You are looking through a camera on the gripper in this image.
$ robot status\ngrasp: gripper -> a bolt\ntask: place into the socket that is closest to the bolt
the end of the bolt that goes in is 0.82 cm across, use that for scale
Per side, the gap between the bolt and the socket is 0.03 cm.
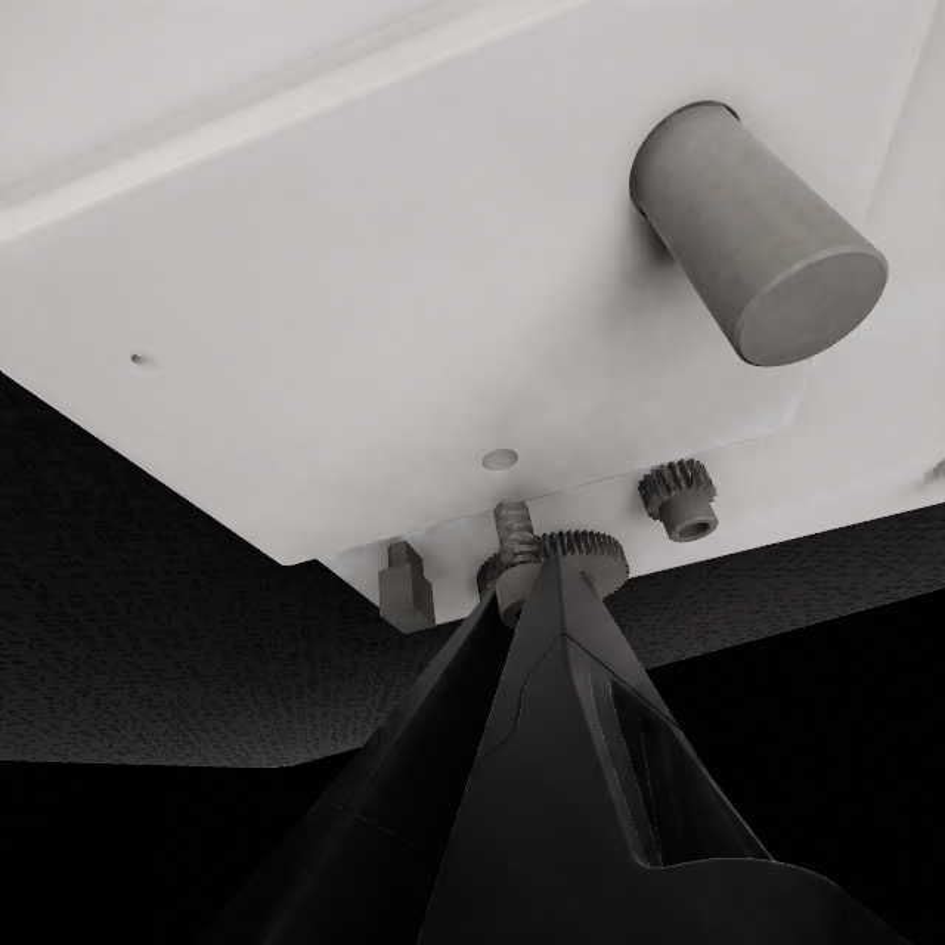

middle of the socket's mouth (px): (500, 460)
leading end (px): (510, 510)
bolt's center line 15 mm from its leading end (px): (521, 560)
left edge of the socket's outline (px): (482, 464)
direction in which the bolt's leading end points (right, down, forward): [-0.10, -0.67, 0.73]
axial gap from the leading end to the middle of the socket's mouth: 1.5 cm
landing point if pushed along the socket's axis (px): (500, 460)
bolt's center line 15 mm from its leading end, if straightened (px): (523, 567)
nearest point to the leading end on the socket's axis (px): (510, 510)
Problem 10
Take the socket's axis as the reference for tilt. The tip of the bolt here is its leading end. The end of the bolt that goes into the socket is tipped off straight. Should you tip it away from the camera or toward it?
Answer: toward
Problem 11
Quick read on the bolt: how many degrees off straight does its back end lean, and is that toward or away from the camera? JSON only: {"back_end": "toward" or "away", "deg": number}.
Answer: {"back_end": "toward", "deg": 11.2}
